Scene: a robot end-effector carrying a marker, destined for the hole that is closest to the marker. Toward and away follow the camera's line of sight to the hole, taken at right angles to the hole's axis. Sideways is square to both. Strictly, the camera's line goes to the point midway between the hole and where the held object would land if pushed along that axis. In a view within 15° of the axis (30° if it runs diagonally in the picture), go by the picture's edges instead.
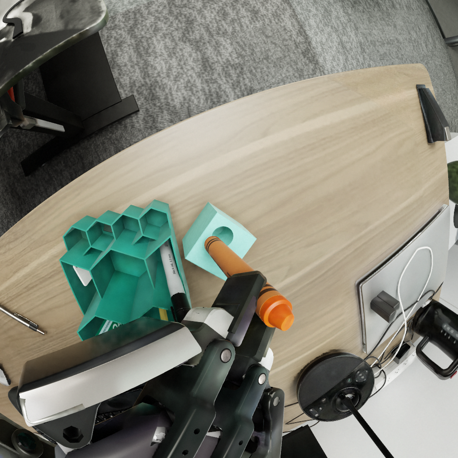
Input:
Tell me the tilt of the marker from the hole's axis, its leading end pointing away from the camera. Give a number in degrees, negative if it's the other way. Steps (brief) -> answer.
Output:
If it were straight, the marker would be seen about 22° from end-on
It's seen about 22° from end-on
Its back end leans 22 - 22 = 0°
So: 0

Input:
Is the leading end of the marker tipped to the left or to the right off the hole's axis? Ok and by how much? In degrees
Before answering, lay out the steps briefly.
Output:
Leading end at (212, 244)
50 mm back along its center line: (232, 266)
If it were straight, that would be at (225, 270)
The difference has a component of 8.4 px to the right
At about 1.56 px/mm, that's 8.4 / 1.56 = 5.4 mm
Its back end leans asin(5.4 / 50) = 6° that way, so its leading end points to the left
So: Left, 6 degrees
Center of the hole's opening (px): (222, 236)
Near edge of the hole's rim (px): (217, 227)
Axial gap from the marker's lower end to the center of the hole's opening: 7.6 mm
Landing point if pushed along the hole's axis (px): (211, 241)
